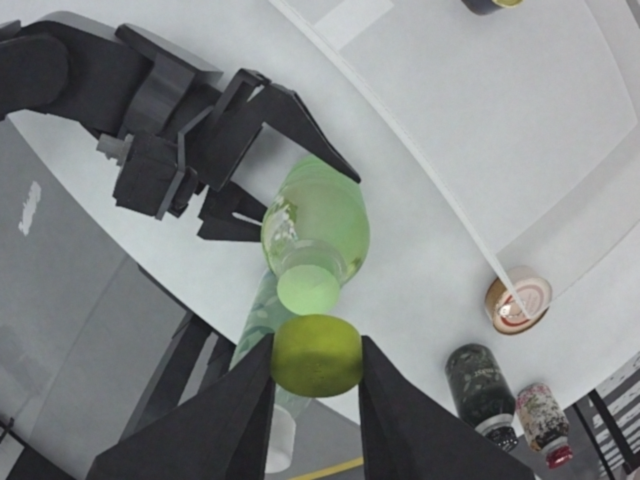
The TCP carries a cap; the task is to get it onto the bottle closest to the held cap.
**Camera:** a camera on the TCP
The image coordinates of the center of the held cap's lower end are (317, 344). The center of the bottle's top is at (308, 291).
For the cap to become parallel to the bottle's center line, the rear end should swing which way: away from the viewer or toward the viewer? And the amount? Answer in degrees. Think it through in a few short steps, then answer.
If it were straight, the cap would be seen about 44° from end-on
It's seen about 51° from end-on
Its rear end leans 51 - 44 = 7° away from the viewer, so its leading end points toward the viewer
Answer: Toward, 7°
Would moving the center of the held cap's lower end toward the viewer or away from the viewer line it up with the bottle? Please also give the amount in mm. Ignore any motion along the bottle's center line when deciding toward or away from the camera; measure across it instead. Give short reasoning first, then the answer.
Leading end at (317, 344), bottle at (308, 291)
Gap along the axis ≈ 27.2 mm
Pushed straight on, it lands at (320, 298)
Its miss has a component of 5.8 px away from the viewer
Scale that way ≈ 1.99 px/mm
Offset = 5.8 / 1.99 = 2.9 mm
Answer: Toward, 2.9 mm
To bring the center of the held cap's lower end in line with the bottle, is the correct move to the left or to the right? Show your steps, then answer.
Leading end at (317, 344), bottle at (308, 291)
Gap along the axis ≈ 27.2 mm
Pushed straight on, it lands at (320, 298)
Its miss has a component of 12.8 px to the right
Scale that way ≈ 2.45 px/mm
Offset = 12.8 / 2.45 = 5.2 mm
Answer: Left
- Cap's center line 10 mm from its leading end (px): (316, 368)
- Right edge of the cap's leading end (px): (361, 347)
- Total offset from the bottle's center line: 6.0 mm
